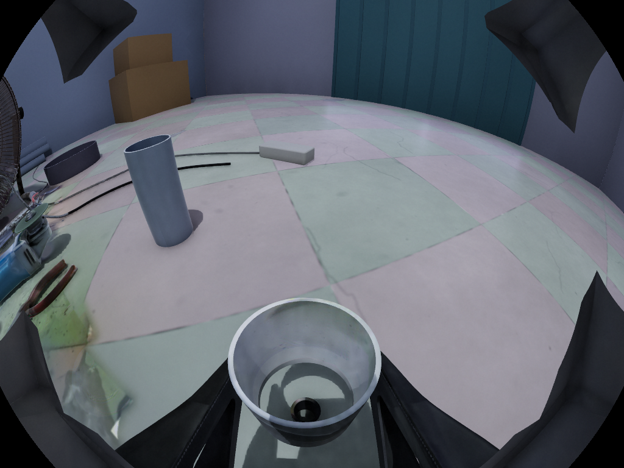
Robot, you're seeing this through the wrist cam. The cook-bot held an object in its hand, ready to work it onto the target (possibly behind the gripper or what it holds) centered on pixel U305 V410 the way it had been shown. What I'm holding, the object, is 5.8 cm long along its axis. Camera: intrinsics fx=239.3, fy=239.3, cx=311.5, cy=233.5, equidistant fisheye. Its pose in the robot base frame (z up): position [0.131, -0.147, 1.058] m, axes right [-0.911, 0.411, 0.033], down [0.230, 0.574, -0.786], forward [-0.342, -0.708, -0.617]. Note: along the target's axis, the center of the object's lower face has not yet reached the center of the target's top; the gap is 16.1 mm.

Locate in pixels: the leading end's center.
(306, 401)

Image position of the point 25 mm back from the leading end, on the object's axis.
(305, 386)

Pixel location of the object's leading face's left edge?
(256, 398)

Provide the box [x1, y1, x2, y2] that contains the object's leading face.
[256, 360, 355, 447]

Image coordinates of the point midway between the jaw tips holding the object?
(305, 363)

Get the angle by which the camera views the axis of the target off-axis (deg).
10

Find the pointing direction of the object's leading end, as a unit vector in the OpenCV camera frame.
[-0.01, 0.84, 0.54]

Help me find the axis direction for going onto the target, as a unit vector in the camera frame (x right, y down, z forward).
[-0.03, 0.79, 0.62]

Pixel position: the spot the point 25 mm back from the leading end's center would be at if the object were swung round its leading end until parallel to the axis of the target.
(306, 390)

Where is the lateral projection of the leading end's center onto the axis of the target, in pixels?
(305, 406)

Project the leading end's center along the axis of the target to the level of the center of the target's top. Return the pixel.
(305, 406)

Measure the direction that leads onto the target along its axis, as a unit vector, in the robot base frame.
[0.00, 0.00, -1.00]

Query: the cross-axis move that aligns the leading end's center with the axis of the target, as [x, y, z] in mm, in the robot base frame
[1.2, 2.6, 0.0]

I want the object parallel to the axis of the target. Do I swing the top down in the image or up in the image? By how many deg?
5 degrees down

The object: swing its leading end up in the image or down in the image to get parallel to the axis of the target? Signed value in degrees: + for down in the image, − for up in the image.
-5

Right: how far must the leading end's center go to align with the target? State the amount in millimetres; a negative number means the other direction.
0.0

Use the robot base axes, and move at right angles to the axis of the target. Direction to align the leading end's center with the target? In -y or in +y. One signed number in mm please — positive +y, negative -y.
+2.6

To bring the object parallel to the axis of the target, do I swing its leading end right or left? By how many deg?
1 degree left

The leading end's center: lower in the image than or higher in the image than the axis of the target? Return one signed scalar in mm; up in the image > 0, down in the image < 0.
+2.9

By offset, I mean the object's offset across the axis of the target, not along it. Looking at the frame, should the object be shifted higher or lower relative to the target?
Lower
